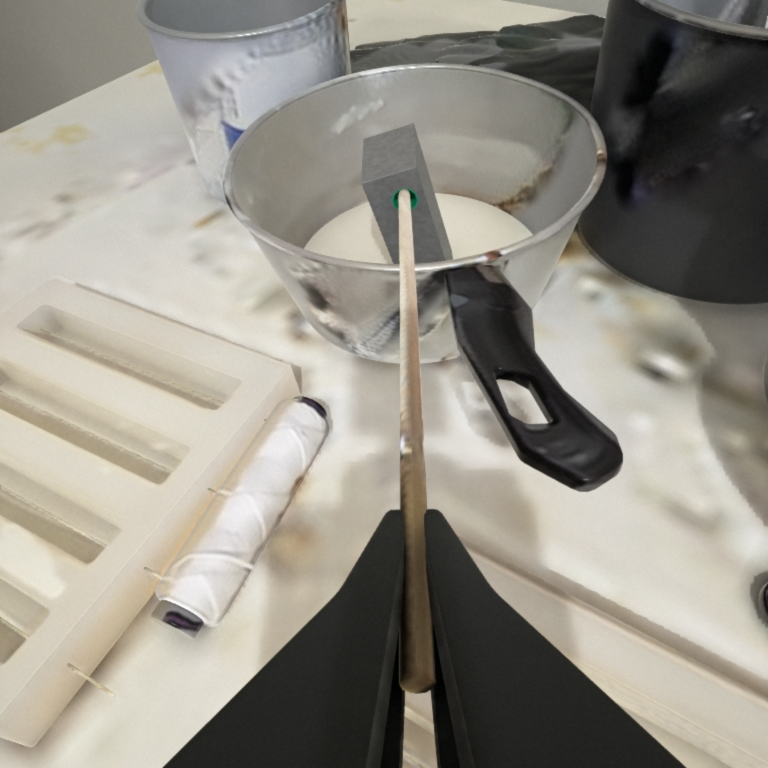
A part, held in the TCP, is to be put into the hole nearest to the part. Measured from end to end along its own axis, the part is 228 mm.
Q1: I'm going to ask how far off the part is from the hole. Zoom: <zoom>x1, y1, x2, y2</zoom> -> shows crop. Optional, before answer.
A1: <zoom>360, 160, 460, 260</zoom>
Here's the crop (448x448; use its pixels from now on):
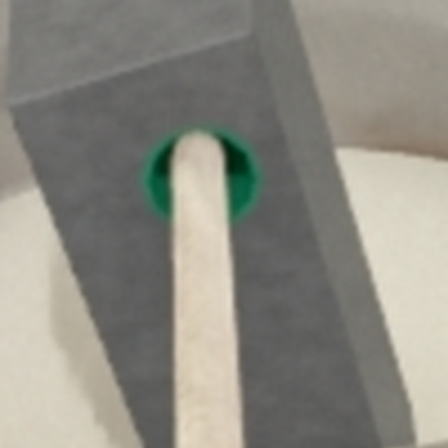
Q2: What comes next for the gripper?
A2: Swing the part's tail end 15 degrees to the far side, pivoting on its leading end. Move the part 4 mm to the far side. Then guide it straight in.
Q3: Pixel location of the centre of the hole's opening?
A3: [201, 180]
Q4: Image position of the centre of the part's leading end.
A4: [198, 155]
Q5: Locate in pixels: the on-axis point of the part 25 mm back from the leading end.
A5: [200, 235]
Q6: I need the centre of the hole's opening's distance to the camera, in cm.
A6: 28.8 cm
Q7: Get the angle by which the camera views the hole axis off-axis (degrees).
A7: 32
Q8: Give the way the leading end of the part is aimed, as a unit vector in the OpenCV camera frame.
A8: [0.02, -0.57, 0.82]
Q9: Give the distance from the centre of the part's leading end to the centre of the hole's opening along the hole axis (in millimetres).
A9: 2
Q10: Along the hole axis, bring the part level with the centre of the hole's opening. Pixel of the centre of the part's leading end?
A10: [197, 146]
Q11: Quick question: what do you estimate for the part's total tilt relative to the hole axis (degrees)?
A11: 15
